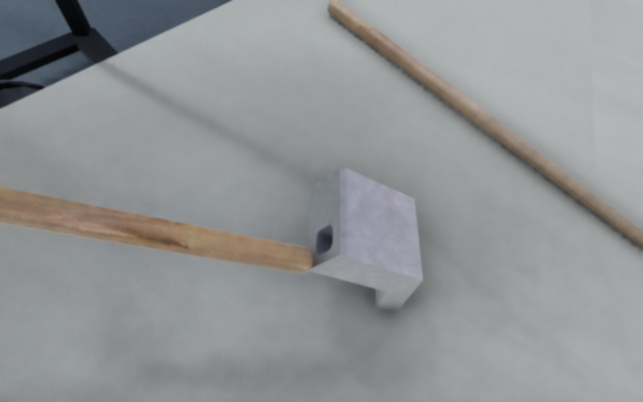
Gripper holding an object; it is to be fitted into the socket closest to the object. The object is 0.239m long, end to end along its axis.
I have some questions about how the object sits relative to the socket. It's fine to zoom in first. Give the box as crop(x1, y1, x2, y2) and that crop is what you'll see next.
crop(220, 210, 350, 340)
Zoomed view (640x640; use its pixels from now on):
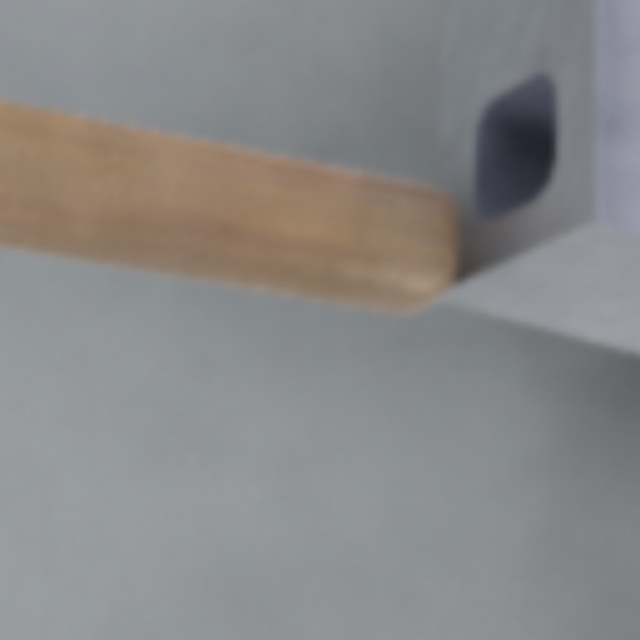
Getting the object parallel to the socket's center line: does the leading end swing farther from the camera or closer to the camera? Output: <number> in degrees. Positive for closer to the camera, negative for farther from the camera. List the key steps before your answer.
If it were straight, the object would be seen about 58° from end-on
It's seen about 67° from end-on
Its rear end leans 67 - 58 = 9° farther from the camera, so its leading end points closer to the camera
Final answer: -9
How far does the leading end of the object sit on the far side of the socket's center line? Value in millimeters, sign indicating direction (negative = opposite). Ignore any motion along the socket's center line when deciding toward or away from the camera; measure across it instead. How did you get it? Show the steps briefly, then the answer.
Leading end at (443, 254), socket at (514, 147)
Gap along the axis ≈ 1.1 mm
Pushed straight in, it lands at (456, 258)
Its miss has a component of 23.7 px farther from the camera
Scale that way ≈ 8.46 px/mm
Offset = 23.7 / 8.46 = 2.8 mm
Final answer: 2.8
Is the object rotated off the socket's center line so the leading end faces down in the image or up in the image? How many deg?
Up, 5°
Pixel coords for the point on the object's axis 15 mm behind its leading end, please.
(220, 214)
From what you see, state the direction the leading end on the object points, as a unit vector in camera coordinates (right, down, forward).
[0.89, 0.22, 0.39]
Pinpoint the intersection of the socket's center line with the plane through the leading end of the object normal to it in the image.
(501, 142)
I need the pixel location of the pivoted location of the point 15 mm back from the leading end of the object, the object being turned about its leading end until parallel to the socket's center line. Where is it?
(239, 197)
